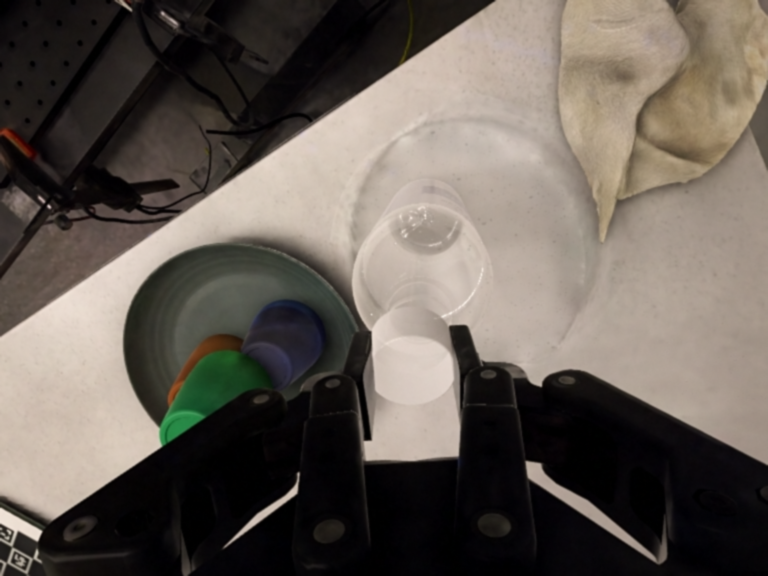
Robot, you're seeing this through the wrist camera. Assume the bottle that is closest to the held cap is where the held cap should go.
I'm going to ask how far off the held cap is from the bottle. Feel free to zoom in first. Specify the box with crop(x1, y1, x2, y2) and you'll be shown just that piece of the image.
crop(310, 250, 470, 410)
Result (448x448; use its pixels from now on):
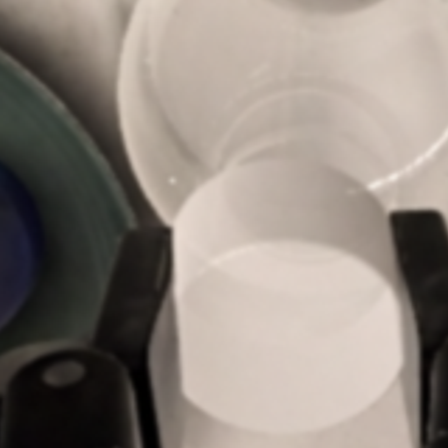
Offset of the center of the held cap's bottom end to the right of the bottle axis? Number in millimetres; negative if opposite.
-3
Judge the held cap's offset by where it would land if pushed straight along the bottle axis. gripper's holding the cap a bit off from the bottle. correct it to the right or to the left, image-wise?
to the right
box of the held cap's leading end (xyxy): [167, 158, 396, 344]
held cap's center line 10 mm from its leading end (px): (283, 303)
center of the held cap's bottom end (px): (281, 255)
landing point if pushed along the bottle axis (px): (289, 184)
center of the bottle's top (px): (306, 184)
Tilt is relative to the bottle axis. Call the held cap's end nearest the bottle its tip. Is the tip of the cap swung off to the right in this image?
No.
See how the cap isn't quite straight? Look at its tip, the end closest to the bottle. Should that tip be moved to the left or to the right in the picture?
Right
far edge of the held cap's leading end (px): (271, 344)
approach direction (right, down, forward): [0.09, -0.29, 0.95]
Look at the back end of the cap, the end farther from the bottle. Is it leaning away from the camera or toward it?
Away
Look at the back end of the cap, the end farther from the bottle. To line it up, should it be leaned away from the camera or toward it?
Toward it
